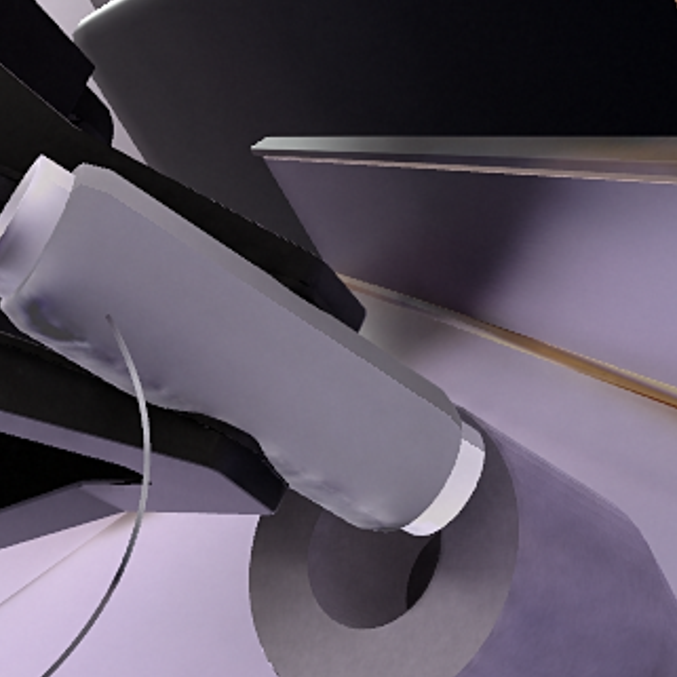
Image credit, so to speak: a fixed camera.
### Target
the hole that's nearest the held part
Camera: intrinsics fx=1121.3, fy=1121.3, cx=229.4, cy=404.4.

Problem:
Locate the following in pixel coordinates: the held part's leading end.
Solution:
(441, 481)

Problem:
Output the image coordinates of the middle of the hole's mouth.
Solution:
(371, 548)

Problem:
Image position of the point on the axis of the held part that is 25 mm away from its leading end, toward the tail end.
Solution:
(270, 376)

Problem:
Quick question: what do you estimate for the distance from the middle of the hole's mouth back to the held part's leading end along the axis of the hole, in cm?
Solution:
0.3

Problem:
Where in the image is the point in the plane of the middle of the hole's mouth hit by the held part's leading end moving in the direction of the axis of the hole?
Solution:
(455, 488)

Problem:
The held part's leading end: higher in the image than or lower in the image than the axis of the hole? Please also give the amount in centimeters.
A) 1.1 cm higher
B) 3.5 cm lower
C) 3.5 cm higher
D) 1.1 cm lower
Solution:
A

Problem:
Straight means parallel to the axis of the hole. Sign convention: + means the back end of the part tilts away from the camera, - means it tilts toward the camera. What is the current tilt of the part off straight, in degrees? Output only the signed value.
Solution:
+21

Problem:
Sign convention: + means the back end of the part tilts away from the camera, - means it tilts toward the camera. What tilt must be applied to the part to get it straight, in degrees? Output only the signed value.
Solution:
-21

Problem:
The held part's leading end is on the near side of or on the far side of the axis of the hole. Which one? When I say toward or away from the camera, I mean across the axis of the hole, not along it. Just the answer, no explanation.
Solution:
Near side

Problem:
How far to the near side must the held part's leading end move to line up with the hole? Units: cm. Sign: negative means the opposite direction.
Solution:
-0.8

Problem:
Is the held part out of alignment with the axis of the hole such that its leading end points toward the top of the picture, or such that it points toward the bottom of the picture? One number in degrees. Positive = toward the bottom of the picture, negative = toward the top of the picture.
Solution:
4

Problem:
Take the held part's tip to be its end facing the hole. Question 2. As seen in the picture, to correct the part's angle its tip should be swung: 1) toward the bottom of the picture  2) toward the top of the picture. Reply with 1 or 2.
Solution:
2
